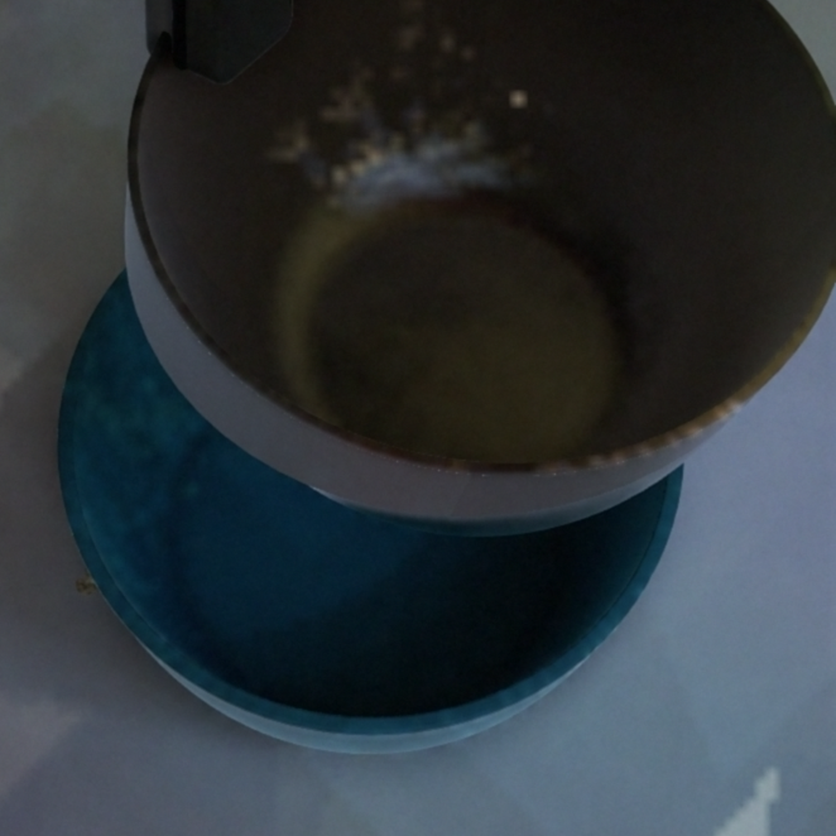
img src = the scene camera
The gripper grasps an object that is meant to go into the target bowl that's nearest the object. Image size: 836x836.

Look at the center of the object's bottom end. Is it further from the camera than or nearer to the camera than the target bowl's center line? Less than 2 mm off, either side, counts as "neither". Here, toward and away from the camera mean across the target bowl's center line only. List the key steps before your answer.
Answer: Bottom at (458, 349), target bowl at (371, 430)
Gap along the axis ≈ 15.0 mm
Pushed straight in, it lands at (454, 384)
Its miss has a component of 50.7 px further from the camera
Scale that way ≈ 4.83 px/mm
Offset = 50.7 / 4.83 = 10.5 mm
Answer: Further
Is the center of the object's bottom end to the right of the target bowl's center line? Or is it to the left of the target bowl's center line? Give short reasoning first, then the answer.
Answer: Bottom at (458, 349), target bowl at (371, 430)
Gap along the axis ≈ 15.0 mm
Pushed straight in, it lands at (454, 384)
Its miss has a component of 80.7 px to the right
Scale that way ≈ 5.31 px/mm
Offset = 80.7 / 5.31 = 15.2 mm
Answer: Right
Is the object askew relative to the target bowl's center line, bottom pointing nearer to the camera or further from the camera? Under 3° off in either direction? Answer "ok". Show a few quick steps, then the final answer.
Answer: Bottom at (458, 349)
50 mm back along its center line: (484, 190)
If it were straight, that would be at (471, 214)
The difference has a component of 25.8 px further from the camera
At about 5.37 px/mm, that's 25.8 / 5.37 = 4.8 mm
Its tail end leans asin(4.8 / 50) = 6° that way, so its bottom points nearer to the camera
Answer: Nearer
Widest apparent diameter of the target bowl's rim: 593 px
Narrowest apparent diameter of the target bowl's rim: 540 px
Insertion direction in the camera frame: [0.00, 0.39, 0.92]
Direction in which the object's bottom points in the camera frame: [-0.05, 0.47, 0.88]
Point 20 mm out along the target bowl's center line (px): (372, 385)
